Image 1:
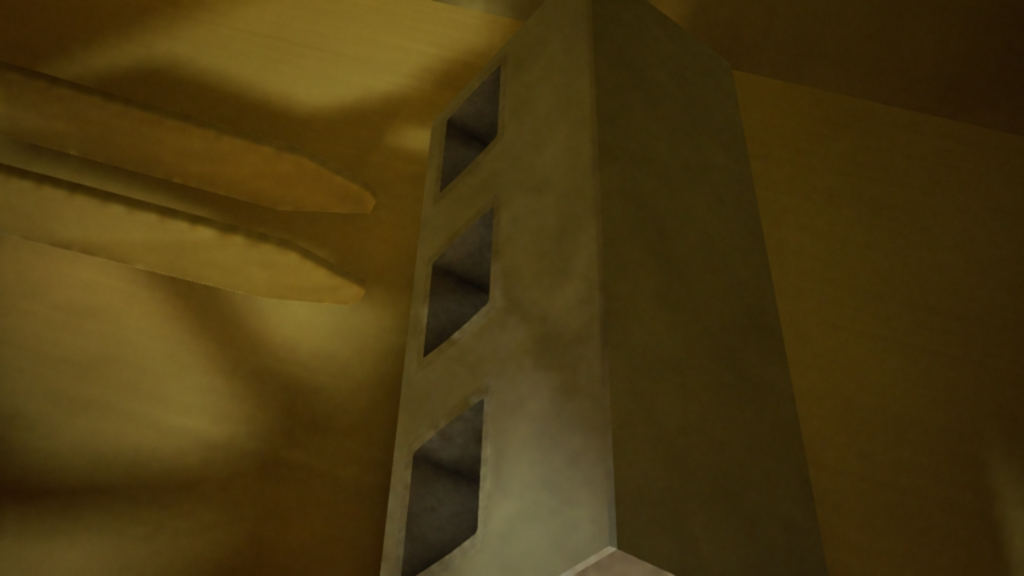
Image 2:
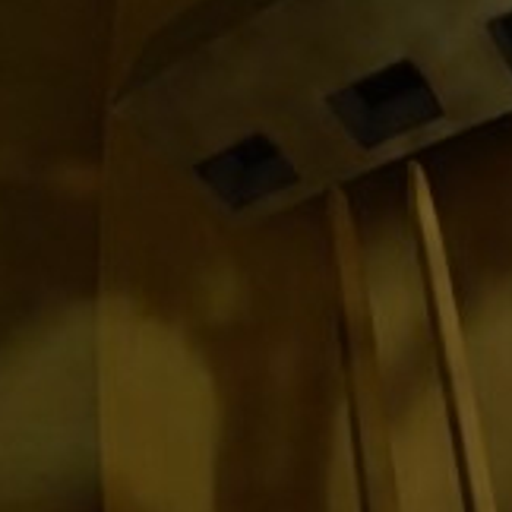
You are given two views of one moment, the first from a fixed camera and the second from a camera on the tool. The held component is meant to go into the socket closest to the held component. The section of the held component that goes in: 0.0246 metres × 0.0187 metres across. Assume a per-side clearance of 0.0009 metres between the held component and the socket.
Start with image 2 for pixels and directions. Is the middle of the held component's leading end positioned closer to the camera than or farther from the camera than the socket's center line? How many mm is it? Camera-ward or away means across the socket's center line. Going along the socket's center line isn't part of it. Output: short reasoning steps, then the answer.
Image 2: leading end at [375, 179], socket at [384, 106]
Image 1: leading end at [367, 246], socket at [458, 281]
Let g be the gap along the axis, d the offset away from image 2's camera, and s the offset to the right in image 2
s ≈ -0.3 mm
In image 2 it looks 19.3 mm out along the axis: 0.57 g + 0.82 d = 19.3
In image 1 it looks 18.9 mm out along the axis: 0.92 g + 0.39 d - 0.09 s = 18.9
Solving: g = 14.9 mm, d = 13.2 mm
=> Farther, 13.2 mm
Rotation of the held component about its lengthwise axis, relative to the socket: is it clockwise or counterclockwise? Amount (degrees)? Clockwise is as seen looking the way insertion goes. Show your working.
Across its leading end, its midline runs from [333, 195] to [419, 164]
Matched to the socket, that would run from [337, 199] to [416, 160]
So it's rolled about 9° clockwise
=> Clockwise, 9°
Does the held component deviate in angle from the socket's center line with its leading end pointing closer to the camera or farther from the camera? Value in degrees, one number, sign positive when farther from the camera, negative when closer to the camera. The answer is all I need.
-9
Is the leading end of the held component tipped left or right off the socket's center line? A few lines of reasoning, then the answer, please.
Leading end at [375, 179]
50 mm back along its center line: [404, 351]
If it were straight, that would be at [360, 330]
The difference has a component of 46.2 px right
At about 4.54 px/mm, that's 46.2 / 4.54 = 10.2 mm
Its tail end leans asin(10.2 / 50) = 12° that way, so its leading end points left
=> Left
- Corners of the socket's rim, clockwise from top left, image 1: [432, 261], [493, 204], [488, 303], [422, 360]
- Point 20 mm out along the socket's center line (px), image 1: [370, 232]
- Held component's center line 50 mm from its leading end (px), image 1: [103, 175]
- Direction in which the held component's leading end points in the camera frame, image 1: [0.91, 0.24, 0.33]
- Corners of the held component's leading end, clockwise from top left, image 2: [327, 188], [415, 156], [424, 172], [339, 202]
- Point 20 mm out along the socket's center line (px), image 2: [380, 152]
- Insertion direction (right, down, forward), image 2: [0.05, -0.79, 0.61]
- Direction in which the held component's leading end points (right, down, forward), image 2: [-0.14, -0.88, 0.45]
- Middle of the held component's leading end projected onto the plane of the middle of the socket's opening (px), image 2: [379, 144]
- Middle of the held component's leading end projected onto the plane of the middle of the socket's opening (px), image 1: [430, 280]
